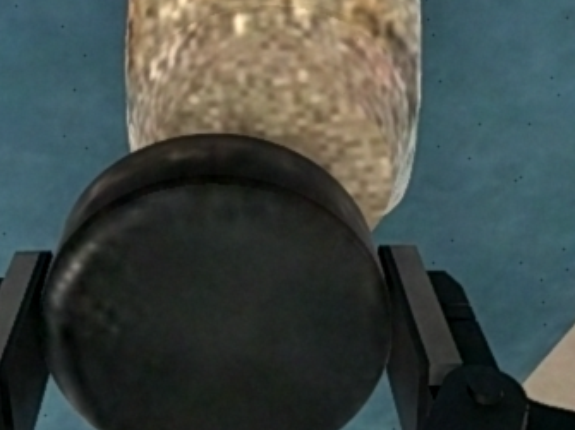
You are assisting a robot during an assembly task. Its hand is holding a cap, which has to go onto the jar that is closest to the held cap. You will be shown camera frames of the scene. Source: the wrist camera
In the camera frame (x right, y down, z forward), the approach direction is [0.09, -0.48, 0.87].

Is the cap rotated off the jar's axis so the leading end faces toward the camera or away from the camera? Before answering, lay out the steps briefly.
Leading end at (215, 276)
10 mm back along its center line: (215, 307)
If it were straight, that would be at (212, 314)
The difference has a component of 6.1 px toward the camera
At about 3.7 px/mm, that's 6.1 / 3.7 = 1.6 mm
Its back end leans asin(1.6 / 10) = 9° that way, so its leading end points away from the camera
Answer: away
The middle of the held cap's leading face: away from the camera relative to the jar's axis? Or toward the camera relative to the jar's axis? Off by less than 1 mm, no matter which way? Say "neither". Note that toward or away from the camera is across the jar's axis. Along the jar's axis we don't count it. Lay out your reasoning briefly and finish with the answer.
Leading end at (215, 276), jar at (269, 180)
Gap along the axis ≈ 22.2 mm
Pushed straight on, it lands at (222, 205)
Its miss has a component of 27.9 px away from the camera
Scale that way ≈ 3.49 px/mm
Offset = 27.9 / 3.49 = 8.0 mm
Answer: away
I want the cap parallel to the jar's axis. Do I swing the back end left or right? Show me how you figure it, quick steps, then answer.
Leading end at (215, 276)
10 mm back along its center line: (215, 307)
If it were straight, that would be at (212, 314)
The difference has a component of 2.7 px right
At about 5.16 px/mm, that's 2.7 / 5.16 = 0.5 mm
Its back end leans asin(0.5 / 10) = 3° that way, so its leading end points left
Answer: left
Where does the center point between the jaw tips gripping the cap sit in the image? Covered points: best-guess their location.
(215, 288)
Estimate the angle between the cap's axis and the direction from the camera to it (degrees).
35
